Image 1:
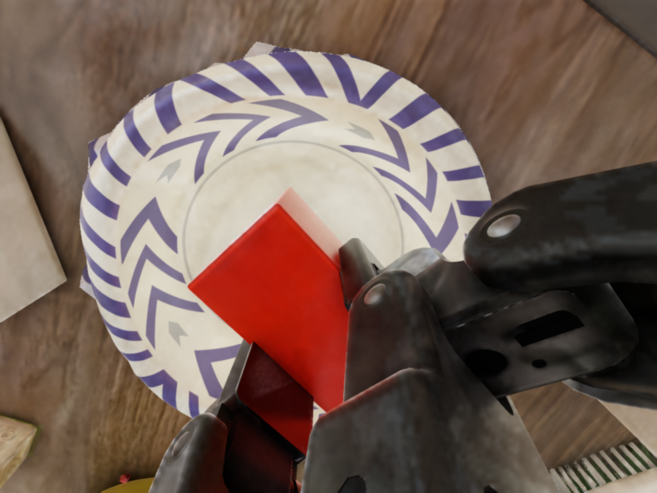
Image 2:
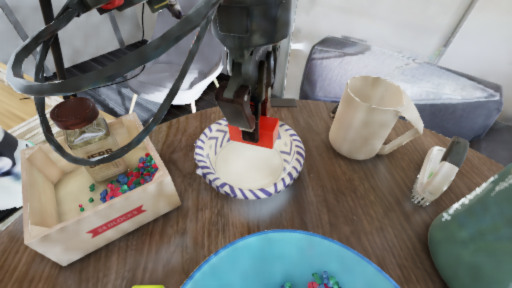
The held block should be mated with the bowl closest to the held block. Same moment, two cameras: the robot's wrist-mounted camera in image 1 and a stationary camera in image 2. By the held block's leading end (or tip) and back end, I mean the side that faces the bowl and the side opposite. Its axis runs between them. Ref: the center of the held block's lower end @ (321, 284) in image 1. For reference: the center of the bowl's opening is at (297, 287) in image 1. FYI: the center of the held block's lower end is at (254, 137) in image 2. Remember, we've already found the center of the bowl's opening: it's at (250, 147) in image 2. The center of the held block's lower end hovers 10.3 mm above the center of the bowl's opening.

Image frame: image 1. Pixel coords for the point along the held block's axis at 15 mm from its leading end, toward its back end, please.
(321, 306)
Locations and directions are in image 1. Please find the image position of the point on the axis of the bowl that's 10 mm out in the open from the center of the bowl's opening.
(295, 301)
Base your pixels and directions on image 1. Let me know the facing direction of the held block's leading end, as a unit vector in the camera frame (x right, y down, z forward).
[-0.03, -0.29, 0.96]
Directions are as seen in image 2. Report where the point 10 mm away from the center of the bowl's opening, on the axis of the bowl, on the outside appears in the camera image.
(250, 142)
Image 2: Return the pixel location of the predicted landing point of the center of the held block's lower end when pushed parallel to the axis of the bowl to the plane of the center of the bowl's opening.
(253, 142)
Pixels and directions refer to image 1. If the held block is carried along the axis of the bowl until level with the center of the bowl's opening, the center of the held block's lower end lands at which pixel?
(320, 271)
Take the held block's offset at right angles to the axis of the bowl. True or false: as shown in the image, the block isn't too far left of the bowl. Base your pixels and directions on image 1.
True
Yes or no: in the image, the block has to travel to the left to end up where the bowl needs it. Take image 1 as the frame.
Yes
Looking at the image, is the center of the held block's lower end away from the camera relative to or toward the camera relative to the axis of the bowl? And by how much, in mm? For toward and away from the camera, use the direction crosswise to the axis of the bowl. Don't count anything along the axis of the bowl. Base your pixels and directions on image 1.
6.4 mm toward
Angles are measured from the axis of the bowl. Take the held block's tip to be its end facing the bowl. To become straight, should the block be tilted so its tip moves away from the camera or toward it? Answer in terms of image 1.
It should be tilted so its tip moves toward the camera.
